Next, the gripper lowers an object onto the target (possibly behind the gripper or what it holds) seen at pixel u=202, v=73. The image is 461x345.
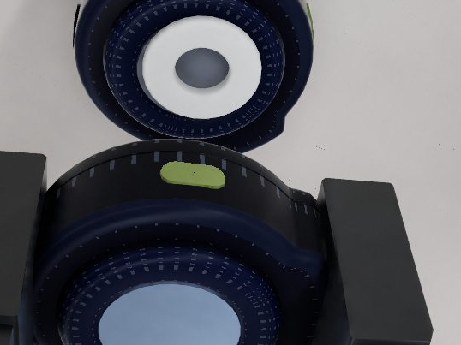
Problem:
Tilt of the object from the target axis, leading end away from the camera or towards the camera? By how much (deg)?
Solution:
0 deg
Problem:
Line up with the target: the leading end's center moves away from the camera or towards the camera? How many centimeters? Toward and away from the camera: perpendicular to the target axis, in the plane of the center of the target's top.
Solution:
towards, 0.6 cm
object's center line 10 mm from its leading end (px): [179, 316]
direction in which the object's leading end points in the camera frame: [-0.04, -0.70, 0.71]
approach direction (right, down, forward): [-0.02, -0.70, 0.71]
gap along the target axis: 2.3 cm
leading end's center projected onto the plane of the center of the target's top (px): [182, 114]
